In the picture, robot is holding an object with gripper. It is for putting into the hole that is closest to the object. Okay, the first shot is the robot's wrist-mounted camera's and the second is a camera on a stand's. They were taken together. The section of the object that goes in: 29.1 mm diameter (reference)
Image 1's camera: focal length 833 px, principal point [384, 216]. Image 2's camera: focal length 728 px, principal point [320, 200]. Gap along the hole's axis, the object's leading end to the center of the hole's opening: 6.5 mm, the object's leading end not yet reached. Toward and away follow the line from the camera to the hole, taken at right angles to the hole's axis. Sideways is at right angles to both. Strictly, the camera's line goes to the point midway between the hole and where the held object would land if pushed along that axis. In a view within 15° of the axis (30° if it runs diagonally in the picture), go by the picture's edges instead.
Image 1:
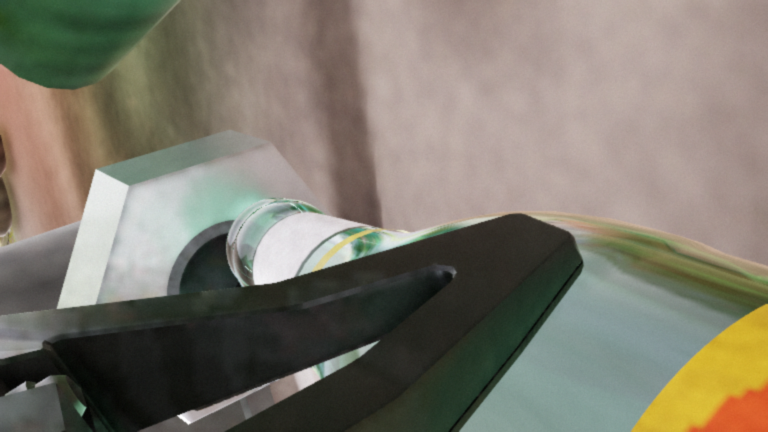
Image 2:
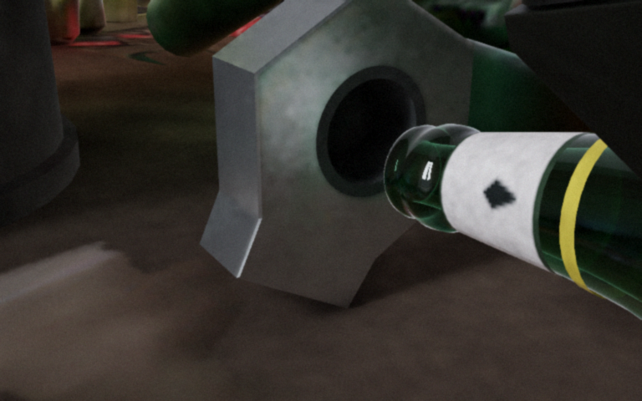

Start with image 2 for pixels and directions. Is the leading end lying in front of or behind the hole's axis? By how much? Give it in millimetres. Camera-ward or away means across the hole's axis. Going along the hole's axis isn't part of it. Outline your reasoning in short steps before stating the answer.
Image 2: leading end at [415, 170], hole at [373, 133]
Image 1: leading end at [269, 242], hole at [230, 284]
Let g be the gap along the axis, d the offset away from image 2's camera, and s the offset downward in image 2
s ≈ 4.8 mm
In image 2 it looks 15.4 mm out along the axis: 0.64 g + 0.77 d - 0.01 s = 15.4
In image 1 it looks 2.9 mm out along the axis: 0.54 g - 0.3 d + 0.79 s = 2.9
Solving: g = 6.5 mm, d = 14.7 mm
Answer: Behind, 14.7 mm
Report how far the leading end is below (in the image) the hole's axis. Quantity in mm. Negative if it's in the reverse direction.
4.8
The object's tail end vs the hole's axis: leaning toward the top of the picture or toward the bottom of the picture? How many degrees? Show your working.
Leading end at [415, 170]
50 mm back along its center line: [564, 202]
If it were straight, that would be at [552, 234]
The difference has a component of 33.6 px toward the top of the picture
At about 4.34 px/mm, that's 33.6 / 4.34 = 7.7 mm
Its tail end leans asin(7.7 / 50) = 9° that way, so its leading end points toward the bottom of the picture
Answer: Up, 9 degrees
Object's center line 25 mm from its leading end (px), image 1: [305, 265]
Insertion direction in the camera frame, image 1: [-0.61, -0.22, 0.76]
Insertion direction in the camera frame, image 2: [-0.54, -0.33, 0.78]
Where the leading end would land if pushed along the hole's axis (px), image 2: [401, 164]
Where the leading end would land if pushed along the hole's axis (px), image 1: [258, 237]
